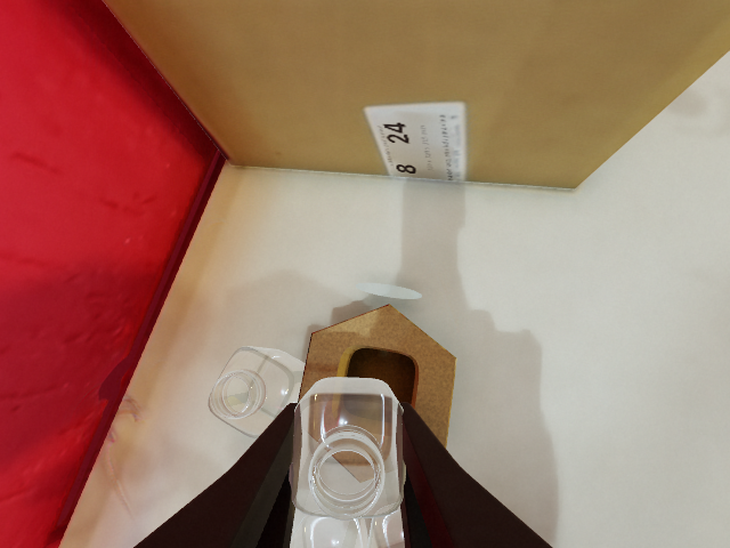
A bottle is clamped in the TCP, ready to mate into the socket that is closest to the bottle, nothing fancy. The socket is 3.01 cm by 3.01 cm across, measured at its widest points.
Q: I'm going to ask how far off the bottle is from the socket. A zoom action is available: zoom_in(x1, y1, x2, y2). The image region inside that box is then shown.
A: zoom_in(230, 288, 490, 548)
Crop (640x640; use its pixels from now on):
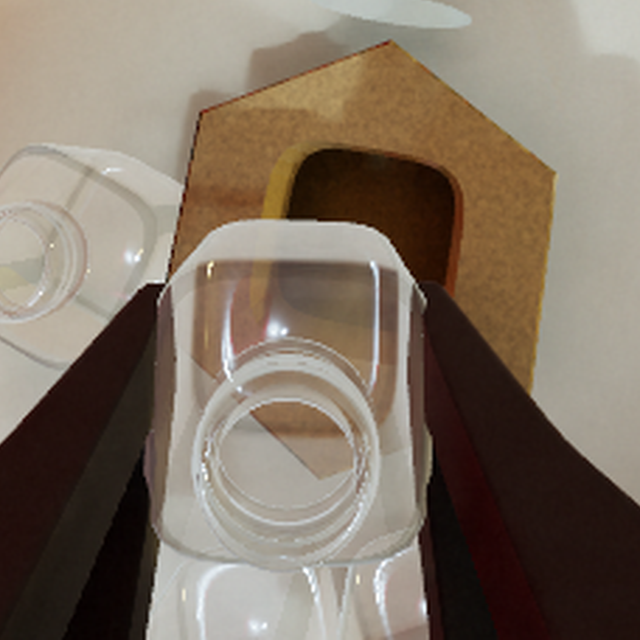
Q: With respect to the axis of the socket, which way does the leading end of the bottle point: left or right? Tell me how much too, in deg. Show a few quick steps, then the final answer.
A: Leading end at (295, 322)
50 mm back along its center line: (287, 440)
If it were straight, that would be at (230, 399)
The difference has a component of 56.9 px right
At about 10.88 px/mm, that's 56.9 / 10.88 = 5.2 mm
Its rear end leans asin(5.2 / 50) = 6° that way, so its leading end points left
=> Left, 6°
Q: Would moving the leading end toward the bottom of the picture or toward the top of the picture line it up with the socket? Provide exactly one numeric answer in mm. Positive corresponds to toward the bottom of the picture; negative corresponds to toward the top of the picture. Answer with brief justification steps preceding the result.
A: Leading end at (295, 322), socket at (357, 249)
Gap along the axis ≈ 4.6 mm
Pushed straight in, it lands at (299, 318)
Its miss has a component of 69.0 px toward the bottom of the picture
Scale that way ≈ 7.08 px/mm
Offset = 69.0 / 7.08 = 9.7 mm
=> -9.7
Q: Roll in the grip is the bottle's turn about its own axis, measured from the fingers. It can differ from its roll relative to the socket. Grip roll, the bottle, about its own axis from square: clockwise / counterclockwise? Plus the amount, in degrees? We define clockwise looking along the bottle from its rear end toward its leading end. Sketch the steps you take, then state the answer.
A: Across its leading end, its midline runs from (198, 320) to (392, 324)
Square in the fingers, that would run from (198, 323) to (392, 322)
So it's rolled about 1° clockwise
=> Clockwise, 1°
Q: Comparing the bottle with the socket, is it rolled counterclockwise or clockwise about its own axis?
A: Counterclockwise
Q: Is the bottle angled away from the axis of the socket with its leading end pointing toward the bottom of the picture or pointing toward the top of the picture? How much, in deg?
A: Up, 4°
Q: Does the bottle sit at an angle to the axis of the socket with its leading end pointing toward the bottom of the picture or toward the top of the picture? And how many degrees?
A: Up, 4°
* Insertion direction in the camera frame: [0.08, 0.23, 0.97]
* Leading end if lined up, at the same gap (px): (355, 251)
